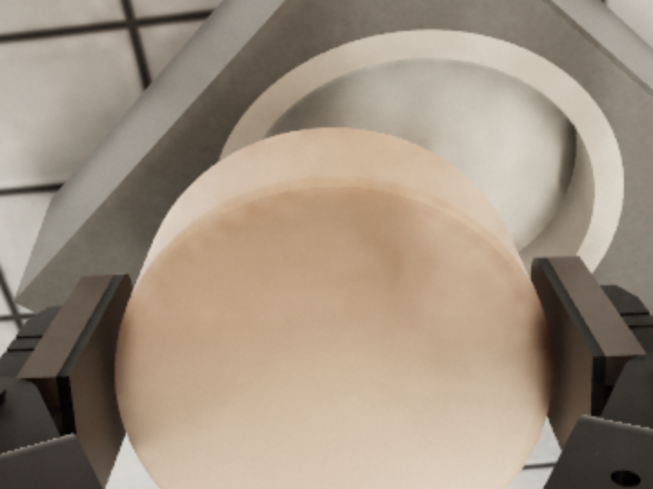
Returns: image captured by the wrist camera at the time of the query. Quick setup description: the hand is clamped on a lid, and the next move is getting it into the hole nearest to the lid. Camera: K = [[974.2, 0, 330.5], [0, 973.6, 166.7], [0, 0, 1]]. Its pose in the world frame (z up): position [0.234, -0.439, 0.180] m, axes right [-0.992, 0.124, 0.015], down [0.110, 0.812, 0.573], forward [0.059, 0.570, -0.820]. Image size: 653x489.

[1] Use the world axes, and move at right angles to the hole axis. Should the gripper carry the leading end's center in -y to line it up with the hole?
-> No
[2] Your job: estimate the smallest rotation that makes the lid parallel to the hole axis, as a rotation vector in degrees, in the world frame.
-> [-16, 2, 0]
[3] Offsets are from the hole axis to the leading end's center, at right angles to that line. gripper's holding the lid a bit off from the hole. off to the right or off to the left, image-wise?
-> to the left
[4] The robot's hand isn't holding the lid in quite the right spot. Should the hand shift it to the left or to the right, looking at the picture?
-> It should shift it to the right.
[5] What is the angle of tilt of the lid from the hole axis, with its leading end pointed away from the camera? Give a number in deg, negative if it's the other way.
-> 16
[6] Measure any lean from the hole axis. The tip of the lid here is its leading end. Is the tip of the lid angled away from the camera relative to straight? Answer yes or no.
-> yes
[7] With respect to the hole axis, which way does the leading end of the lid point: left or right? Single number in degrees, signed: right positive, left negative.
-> -1
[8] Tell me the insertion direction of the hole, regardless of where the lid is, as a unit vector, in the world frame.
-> [0.00, 0.00, -1.00]
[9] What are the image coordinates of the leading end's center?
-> (332, 307)
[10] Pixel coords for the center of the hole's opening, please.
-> (416, 214)
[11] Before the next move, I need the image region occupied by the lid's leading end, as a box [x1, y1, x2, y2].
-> [143, 126, 522, 467]
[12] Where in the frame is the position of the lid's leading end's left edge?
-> (144, 323)
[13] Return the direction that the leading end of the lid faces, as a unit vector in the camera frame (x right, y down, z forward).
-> [-0.01, -0.33, 0.94]
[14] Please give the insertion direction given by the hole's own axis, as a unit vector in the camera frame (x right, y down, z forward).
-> [-0.01, -0.57, 0.82]
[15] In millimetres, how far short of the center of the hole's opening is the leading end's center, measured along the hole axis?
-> 24.6 mm
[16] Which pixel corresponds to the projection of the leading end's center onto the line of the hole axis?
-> (429, 304)
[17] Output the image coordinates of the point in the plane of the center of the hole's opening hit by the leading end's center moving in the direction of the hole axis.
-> (330, 217)
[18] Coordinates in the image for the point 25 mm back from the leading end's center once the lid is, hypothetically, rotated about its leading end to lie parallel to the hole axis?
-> (335, 425)
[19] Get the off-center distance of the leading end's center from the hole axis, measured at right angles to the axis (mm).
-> 16.3 mm
